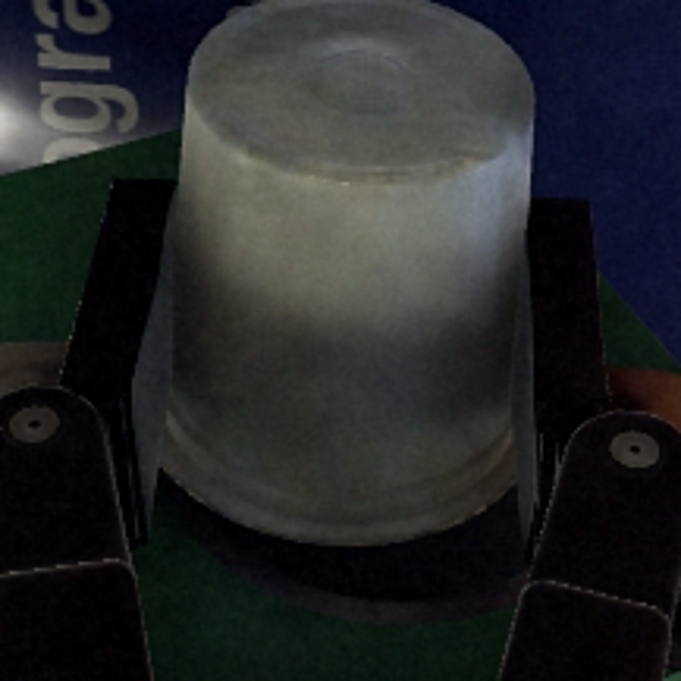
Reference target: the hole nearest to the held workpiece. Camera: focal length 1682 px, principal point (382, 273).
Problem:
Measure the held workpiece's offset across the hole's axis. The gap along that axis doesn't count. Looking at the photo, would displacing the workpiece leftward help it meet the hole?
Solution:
No

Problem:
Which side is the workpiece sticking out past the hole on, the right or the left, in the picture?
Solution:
left

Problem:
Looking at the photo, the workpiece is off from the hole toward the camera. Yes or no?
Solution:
No

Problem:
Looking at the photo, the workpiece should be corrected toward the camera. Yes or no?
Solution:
Yes

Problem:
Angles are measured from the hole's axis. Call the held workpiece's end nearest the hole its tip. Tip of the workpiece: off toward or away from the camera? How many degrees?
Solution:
Toward, 3°

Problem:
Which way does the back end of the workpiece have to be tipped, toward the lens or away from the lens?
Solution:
Toward the lens

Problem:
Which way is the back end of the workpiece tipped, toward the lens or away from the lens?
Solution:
Away from the lens
